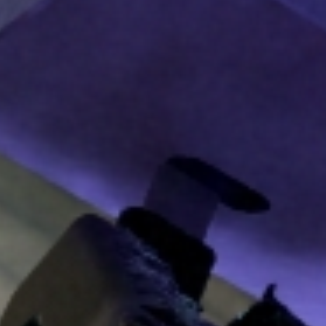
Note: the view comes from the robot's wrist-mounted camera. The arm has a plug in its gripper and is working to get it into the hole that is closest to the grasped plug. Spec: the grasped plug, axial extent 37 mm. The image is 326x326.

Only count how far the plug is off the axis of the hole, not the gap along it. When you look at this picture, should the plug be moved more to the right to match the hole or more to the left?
right

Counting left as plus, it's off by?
3.1 mm
